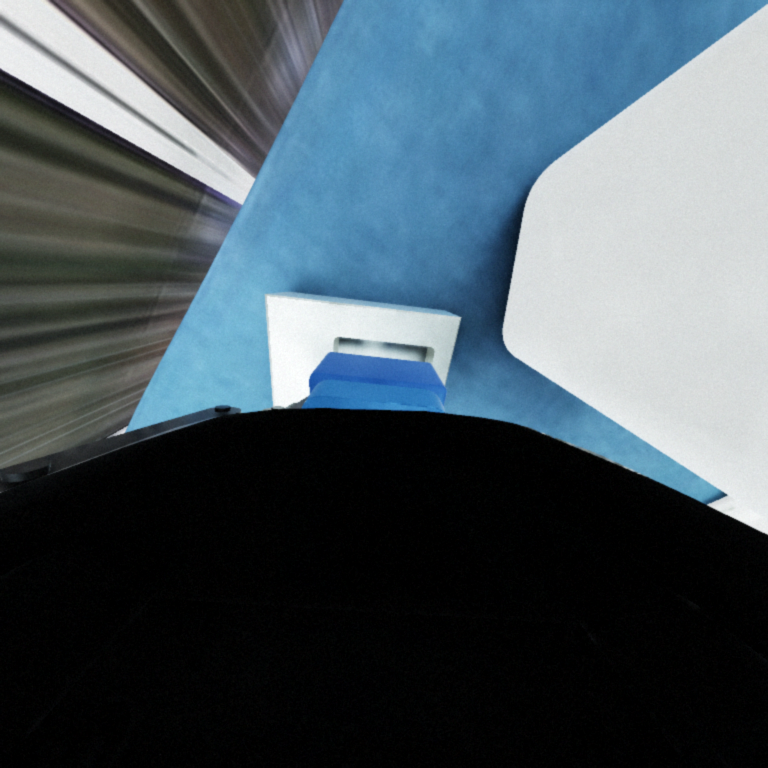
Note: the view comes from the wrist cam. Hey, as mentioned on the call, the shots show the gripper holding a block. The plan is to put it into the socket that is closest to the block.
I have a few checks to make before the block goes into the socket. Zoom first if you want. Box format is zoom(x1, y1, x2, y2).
zoom(270, 260, 480, 470)
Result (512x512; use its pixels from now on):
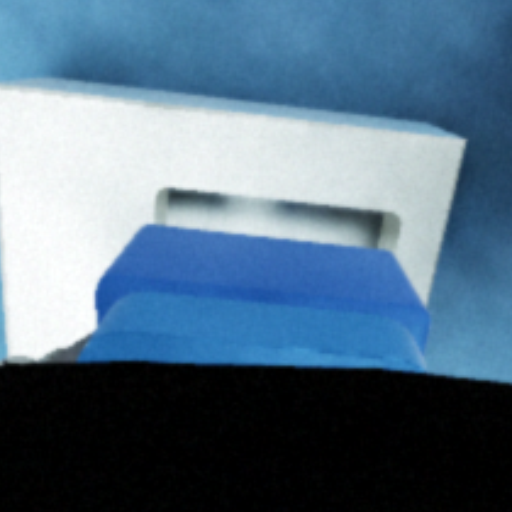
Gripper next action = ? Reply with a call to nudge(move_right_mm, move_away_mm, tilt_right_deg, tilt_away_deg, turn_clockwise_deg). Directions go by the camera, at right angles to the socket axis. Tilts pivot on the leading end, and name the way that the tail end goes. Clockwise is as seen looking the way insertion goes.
nudge(3.0, -4.8, 1, 0, 0)
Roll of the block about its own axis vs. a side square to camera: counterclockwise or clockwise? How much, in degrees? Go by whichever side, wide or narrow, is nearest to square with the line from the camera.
Clockwise, 2°
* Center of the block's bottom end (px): [256, 352]
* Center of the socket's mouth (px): [267, 313]
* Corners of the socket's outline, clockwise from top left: [155, 185], [403, 213], [361, 419], [148, 401]
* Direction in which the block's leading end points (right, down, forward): [0.00, -0.39, 0.92]
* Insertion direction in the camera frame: [-0.02, -0.39, 0.92]
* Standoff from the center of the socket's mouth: 1.5 cm
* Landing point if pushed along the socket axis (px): [257, 328]
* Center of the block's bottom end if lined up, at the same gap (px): [267, 336]
